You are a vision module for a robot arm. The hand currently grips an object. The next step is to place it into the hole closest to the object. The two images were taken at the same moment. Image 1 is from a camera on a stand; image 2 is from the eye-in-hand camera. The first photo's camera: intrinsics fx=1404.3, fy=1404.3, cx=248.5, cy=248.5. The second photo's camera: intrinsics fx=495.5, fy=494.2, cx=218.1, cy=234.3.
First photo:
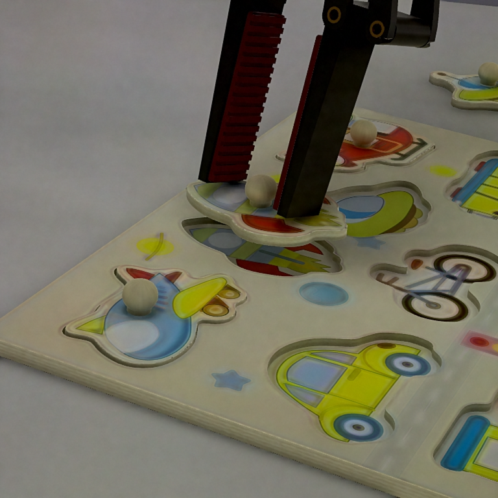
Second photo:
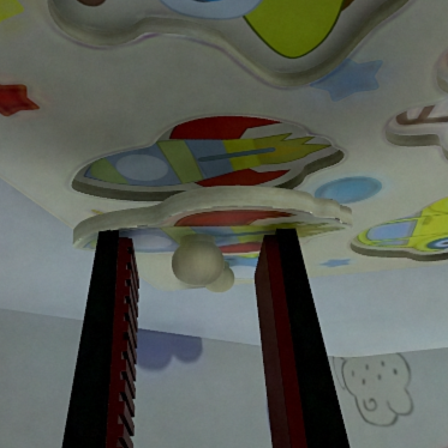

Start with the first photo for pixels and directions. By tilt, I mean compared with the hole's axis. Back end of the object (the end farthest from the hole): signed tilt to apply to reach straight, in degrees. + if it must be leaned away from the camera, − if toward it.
3.9°
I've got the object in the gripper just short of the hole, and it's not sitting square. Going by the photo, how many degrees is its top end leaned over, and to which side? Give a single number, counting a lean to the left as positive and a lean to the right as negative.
3.4°
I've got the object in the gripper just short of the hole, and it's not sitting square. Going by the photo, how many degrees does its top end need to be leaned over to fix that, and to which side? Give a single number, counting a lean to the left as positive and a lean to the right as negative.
-3.4°
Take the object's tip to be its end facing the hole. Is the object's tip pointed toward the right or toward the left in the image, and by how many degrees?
Toward the right, 3.4°
